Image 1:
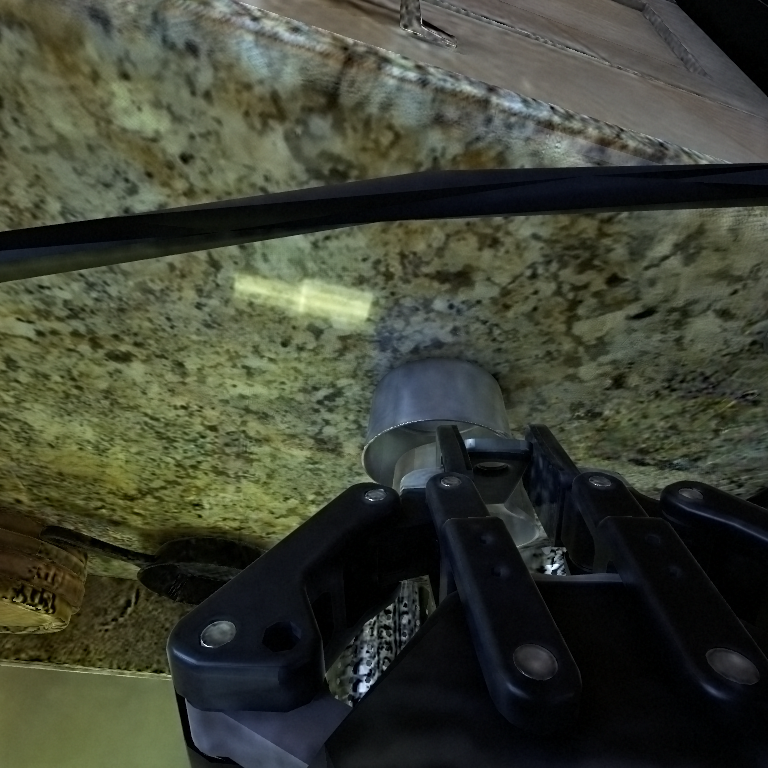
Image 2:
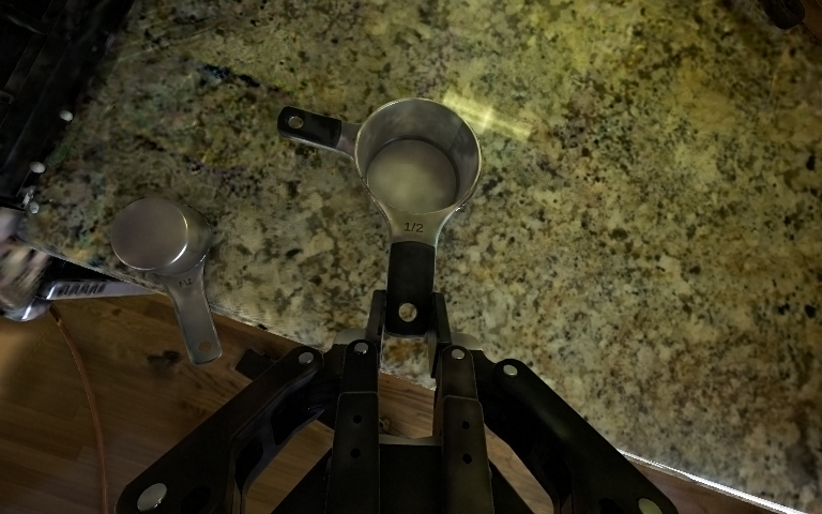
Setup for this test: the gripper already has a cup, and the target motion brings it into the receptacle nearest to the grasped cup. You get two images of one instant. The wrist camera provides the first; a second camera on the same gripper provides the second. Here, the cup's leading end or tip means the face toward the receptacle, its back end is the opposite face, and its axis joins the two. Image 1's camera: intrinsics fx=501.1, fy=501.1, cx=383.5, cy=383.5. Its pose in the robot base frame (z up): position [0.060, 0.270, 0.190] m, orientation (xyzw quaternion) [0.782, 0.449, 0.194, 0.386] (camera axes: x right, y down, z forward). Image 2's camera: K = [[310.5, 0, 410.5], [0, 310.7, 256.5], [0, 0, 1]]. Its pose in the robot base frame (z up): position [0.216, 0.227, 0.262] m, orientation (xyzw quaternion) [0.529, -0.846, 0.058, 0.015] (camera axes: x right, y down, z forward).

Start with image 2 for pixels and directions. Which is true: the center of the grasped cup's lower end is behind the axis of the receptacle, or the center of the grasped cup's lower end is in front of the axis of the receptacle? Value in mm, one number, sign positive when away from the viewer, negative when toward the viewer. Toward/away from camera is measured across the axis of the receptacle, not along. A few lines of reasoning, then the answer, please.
Image 2: leading end at x=412, y=180, receptacle at x=424, y=159
Image 1: leading end at x=458, y=466, receptacle at x=438, y=463
Let g be the gap along the axis, d the offset away from image 2's camera, and s the offset to the right in image 2
s ≈ -3.5 mm
In image 2 it looks -15.6 mm out along the axis: 0.4 g + 0.92 d + 0.02 s = -15.6
In image 1 it looks 1.5 mm out along the axis: 0.87 g + 0.48 d - 0.15 s = 1.5
Solving: g = 13.7 mm, d = -22.8 mm
So: -22.8

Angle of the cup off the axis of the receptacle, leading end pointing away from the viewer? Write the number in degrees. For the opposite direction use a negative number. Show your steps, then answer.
If it were straight, the cup would be seen about 19° from end-on
It's seen about 25° from end-on
Its back end leans 25 - 19 = 6° away from the viewer, so its leading end points toward the viewer
So: -6

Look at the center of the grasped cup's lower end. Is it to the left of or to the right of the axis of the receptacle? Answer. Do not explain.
left
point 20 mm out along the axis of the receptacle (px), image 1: x=439, y=496
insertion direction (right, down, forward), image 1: [0.04, -0.78, 0.63]
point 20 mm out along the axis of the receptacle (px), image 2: x=428, y=146
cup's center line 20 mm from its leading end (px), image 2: x=416, y=166
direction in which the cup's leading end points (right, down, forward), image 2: [-0.10, 0.19, 0.98]
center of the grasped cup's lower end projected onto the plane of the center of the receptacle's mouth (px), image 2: x=410, y=186
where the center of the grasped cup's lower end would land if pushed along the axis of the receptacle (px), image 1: x=457, y=443

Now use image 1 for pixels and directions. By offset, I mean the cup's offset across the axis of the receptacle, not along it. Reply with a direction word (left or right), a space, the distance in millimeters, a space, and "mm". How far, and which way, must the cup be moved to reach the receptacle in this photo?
left 10.6 mm

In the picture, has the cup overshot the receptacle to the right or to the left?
It has overshot to the right.
